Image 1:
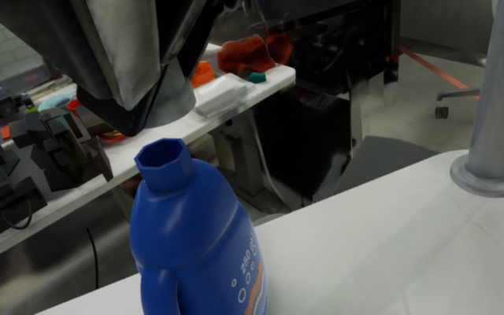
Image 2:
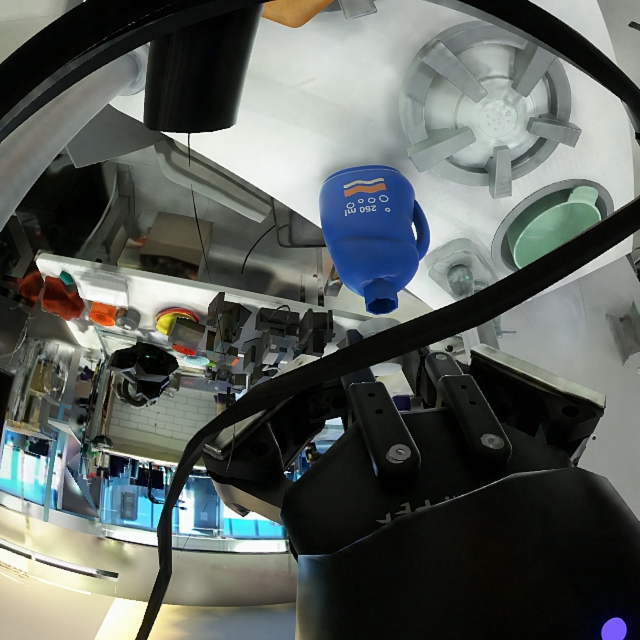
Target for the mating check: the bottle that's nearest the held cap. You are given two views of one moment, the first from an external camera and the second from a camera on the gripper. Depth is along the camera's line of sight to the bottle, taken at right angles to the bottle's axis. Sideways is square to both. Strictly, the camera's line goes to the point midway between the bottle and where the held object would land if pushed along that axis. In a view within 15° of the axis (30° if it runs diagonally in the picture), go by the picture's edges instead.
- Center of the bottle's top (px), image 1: (160, 152)
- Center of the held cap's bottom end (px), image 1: (160, 110)
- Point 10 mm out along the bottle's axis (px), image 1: (151, 130)
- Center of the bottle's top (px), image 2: (382, 306)
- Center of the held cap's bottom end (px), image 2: (379, 328)
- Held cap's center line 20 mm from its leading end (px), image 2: (383, 363)
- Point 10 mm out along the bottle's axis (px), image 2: (384, 321)
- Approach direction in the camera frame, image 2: [-0.02, -0.87, 0.50]
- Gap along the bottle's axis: 16.1 mm
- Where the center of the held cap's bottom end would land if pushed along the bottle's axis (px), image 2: (376, 302)
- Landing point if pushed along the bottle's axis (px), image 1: (174, 147)
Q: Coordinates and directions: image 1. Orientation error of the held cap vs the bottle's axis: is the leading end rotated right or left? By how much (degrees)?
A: 0°
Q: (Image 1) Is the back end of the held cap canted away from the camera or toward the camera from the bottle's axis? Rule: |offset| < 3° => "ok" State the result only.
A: ok
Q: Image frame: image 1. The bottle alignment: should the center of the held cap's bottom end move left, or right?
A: Left
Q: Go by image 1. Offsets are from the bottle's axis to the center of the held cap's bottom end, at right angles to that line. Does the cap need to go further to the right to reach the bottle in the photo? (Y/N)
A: N
